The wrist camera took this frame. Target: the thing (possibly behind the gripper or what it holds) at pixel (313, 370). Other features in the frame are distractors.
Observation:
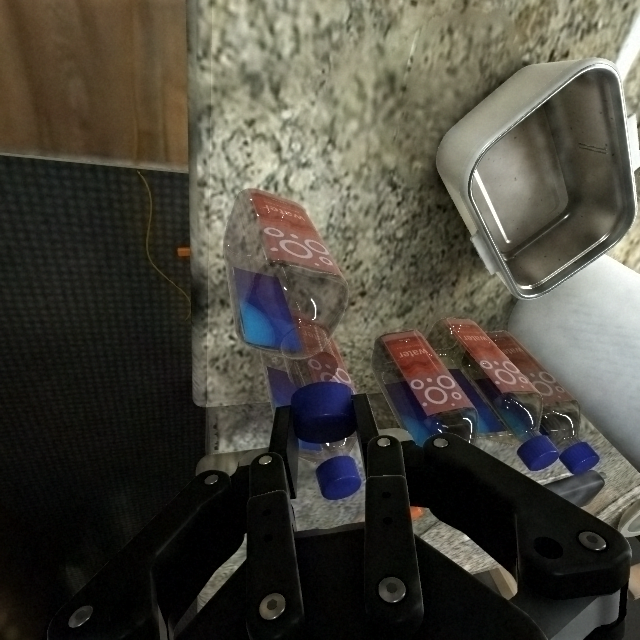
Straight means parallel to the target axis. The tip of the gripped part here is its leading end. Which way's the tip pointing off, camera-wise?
Toward the camera.

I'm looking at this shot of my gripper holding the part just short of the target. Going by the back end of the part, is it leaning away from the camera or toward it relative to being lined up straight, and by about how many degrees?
Away from the camera, 8°

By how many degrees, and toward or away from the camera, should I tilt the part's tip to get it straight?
8 degrees, away from the camera.

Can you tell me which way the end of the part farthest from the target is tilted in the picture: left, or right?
Left

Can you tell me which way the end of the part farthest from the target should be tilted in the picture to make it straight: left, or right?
Right

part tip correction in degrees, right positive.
-11

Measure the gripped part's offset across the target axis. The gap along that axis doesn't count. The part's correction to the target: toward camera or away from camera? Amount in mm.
Toward camera, 5 mm.
